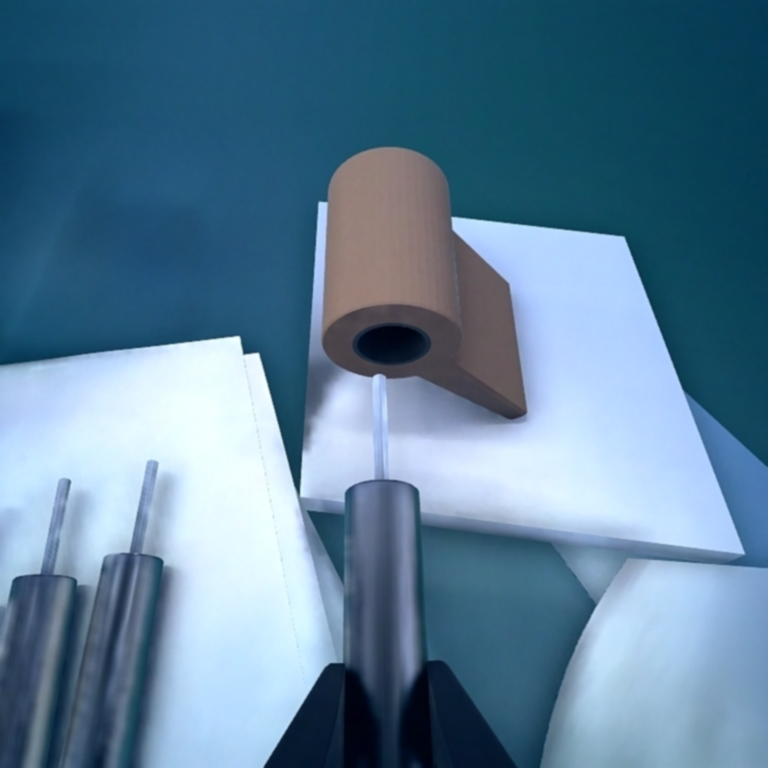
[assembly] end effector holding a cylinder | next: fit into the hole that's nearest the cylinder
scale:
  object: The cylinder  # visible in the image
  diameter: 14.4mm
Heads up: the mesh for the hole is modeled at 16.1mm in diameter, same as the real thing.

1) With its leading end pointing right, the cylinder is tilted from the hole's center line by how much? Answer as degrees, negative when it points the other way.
-1

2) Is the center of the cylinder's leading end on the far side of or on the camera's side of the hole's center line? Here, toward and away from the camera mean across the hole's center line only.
Camera's side

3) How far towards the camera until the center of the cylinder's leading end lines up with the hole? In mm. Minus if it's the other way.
-5

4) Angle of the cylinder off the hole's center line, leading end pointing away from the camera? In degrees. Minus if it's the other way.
2

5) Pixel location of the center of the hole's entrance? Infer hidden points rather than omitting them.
[391, 345]

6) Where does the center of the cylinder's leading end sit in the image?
[379, 376]

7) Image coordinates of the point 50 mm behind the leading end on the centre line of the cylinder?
[385, 620]

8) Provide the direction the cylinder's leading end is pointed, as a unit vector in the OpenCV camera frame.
[-0.02, -0.86, 0.51]

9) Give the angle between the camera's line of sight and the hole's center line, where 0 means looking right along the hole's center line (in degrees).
58°

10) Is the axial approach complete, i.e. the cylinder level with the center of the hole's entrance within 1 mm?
No

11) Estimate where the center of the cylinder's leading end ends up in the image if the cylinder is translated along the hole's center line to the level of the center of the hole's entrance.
[378, 333]

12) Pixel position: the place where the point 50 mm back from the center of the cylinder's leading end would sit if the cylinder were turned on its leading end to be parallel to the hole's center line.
[381, 621]

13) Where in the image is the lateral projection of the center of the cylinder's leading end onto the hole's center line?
[392, 387]
